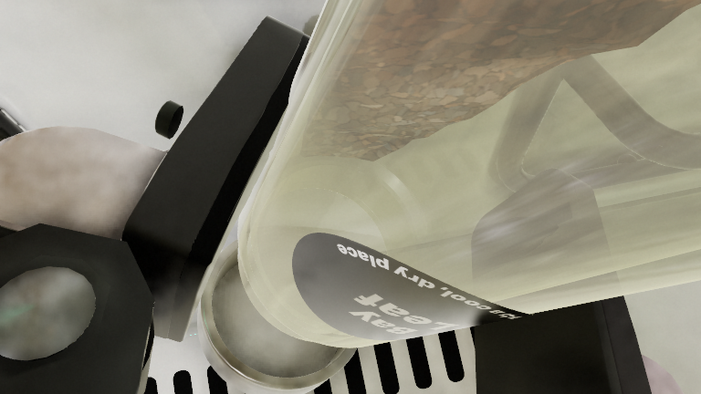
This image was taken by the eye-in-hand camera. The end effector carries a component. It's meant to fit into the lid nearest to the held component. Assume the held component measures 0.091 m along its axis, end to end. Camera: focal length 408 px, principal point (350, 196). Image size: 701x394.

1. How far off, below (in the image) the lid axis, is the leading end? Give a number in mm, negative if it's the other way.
-3

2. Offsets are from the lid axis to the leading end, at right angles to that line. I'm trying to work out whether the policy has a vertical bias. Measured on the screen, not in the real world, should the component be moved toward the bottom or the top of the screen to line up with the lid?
Bottom
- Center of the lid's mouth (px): (289, 298)

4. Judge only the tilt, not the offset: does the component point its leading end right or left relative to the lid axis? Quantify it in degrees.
2° left
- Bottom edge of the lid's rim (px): (282, 377)
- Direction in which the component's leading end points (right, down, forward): [-0.38, 0.39, 0.84]
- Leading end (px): (321, 256)

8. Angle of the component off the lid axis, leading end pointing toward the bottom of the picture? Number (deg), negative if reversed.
-11

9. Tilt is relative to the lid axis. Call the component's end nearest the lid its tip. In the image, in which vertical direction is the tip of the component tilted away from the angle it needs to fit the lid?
Up
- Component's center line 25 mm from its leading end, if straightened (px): (360, 195)
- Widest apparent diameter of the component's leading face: 165 px
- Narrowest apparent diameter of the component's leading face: 151 px
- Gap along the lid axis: 18 mm
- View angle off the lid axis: 25°
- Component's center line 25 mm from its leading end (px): (365, 219)
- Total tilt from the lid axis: 11°
